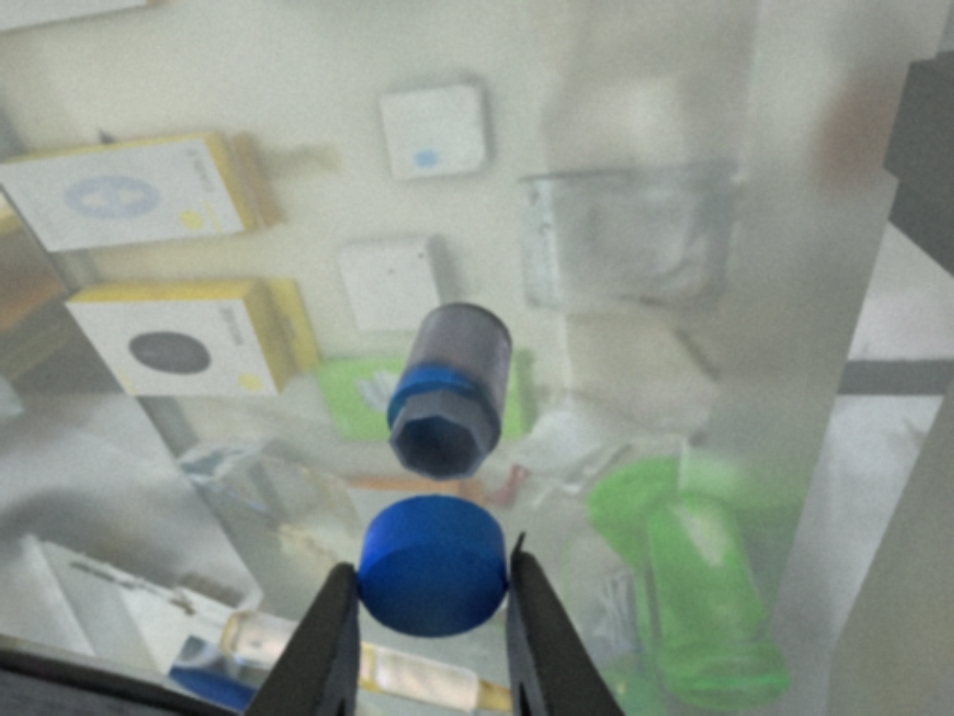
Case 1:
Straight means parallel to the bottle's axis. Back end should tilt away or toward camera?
away

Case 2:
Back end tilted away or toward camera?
toward

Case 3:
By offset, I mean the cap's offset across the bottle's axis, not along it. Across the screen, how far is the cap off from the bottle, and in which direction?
3.8 mm to the right

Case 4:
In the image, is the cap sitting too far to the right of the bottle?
Yes

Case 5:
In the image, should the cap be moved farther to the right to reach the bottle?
No

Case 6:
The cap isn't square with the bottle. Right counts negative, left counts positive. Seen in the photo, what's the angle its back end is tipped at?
-8°

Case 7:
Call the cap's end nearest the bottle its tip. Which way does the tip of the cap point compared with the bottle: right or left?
Left

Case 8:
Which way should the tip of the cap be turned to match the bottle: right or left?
Right

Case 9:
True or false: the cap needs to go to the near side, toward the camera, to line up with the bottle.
True

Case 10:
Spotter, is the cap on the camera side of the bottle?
No

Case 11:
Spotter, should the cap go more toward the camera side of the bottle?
Yes
